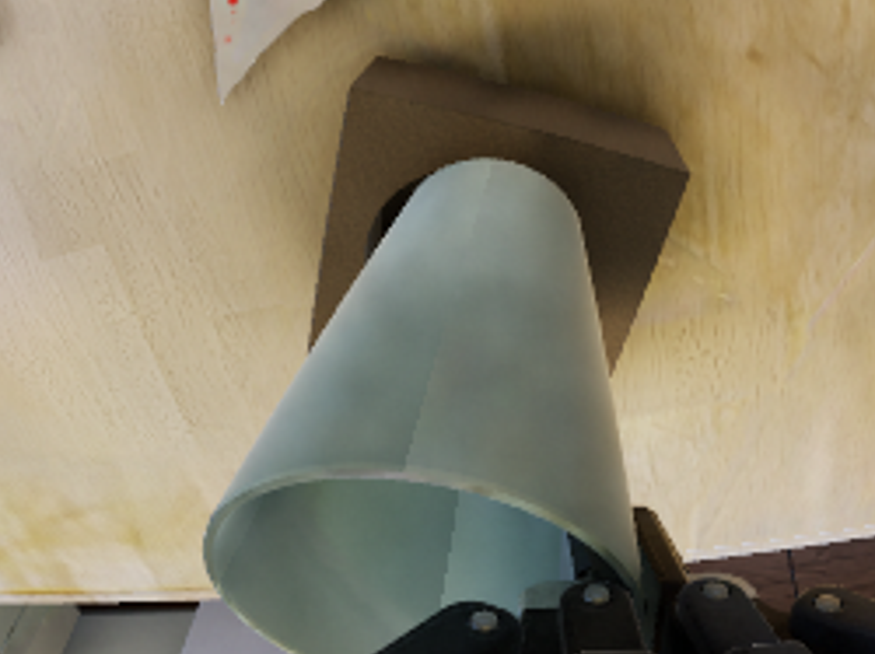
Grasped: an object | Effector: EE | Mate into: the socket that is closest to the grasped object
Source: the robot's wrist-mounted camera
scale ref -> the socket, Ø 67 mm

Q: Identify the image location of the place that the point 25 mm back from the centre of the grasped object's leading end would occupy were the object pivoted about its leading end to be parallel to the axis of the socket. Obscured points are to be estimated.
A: (488, 272)
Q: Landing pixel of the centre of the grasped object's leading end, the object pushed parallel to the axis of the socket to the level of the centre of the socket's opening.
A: (493, 220)
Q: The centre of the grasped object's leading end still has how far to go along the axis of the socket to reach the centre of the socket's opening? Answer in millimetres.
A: Unclear at this size: roughly 0 to 22 mm. A closer look would settle it.
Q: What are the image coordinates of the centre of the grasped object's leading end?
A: (491, 236)
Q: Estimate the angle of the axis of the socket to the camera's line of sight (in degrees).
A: 26
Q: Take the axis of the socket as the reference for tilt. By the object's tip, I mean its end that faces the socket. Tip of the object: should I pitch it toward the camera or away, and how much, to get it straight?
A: Away, 10°
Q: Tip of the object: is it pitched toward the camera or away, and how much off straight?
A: Toward, 10°
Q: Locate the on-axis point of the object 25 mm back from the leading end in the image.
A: (482, 285)
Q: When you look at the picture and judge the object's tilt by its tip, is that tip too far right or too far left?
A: The tip is too far right.
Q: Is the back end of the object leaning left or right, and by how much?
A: Left, 3°
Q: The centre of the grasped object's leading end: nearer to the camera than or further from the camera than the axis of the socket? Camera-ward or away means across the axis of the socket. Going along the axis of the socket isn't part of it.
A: Nearer
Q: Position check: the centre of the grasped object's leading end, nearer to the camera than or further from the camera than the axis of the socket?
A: Nearer
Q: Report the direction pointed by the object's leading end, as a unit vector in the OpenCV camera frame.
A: [0.13, -0.73, 0.67]
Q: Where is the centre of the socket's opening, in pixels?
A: (466, 265)
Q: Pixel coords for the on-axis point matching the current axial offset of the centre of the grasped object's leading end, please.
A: (464, 281)
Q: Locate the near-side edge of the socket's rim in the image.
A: (478, 169)
